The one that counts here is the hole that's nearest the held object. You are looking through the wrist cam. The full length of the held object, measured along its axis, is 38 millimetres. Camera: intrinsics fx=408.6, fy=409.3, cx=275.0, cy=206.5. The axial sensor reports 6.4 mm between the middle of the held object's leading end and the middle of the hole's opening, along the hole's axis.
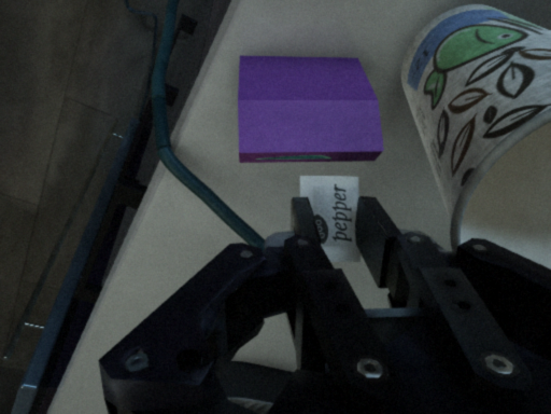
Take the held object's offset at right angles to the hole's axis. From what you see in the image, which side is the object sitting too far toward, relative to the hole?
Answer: The right

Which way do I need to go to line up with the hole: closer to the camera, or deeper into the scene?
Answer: Closer to the camera.

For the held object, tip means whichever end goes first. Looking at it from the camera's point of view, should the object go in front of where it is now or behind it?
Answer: front

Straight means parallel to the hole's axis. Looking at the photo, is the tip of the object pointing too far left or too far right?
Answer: It's pointing too far right.

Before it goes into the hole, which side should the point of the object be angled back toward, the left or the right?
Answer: It should be angled back toward the left.

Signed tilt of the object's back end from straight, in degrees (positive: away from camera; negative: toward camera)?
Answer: +6.3°
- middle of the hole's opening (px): [294, 157]
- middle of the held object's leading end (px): [329, 176]
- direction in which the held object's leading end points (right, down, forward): [0.00, -0.99, 0.14]
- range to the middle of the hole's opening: 17.8 cm
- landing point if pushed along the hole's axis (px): [328, 162]
